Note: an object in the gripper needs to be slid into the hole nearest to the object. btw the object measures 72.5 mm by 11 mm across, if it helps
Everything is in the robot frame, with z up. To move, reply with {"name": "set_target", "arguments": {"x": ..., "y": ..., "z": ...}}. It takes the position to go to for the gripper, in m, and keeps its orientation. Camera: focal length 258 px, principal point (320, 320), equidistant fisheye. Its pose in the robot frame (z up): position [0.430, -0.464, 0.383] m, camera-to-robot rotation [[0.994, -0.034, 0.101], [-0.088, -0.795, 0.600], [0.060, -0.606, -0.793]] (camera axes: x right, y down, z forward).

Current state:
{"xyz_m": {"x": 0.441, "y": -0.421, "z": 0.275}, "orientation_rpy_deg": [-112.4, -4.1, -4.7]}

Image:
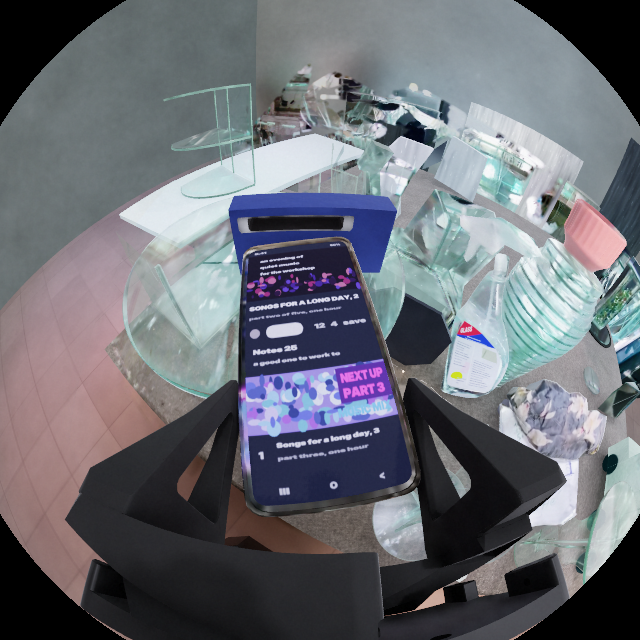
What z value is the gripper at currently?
0.275 m

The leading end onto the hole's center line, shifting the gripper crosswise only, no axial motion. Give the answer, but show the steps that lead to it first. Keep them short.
Now at {"x": 0.441, "y": -0.421, "z": 0.275}
Move by {"x": 0.000, "y": 0.000, "z": 0.003}
x: 0.441 + 0.000 = 0.441
y: -0.421 + 0.000 = -0.421
z: 0.275 + 0.003 = 0.278
Answer: {"name": "set_target", "arguments": {"x": 0.441, "y": -0.421, "z": 0.278}}

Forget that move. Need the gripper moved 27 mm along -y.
{"name": "set_target", "arguments": {"x": 0.441, "y": -0.448, "z": 0.275}}
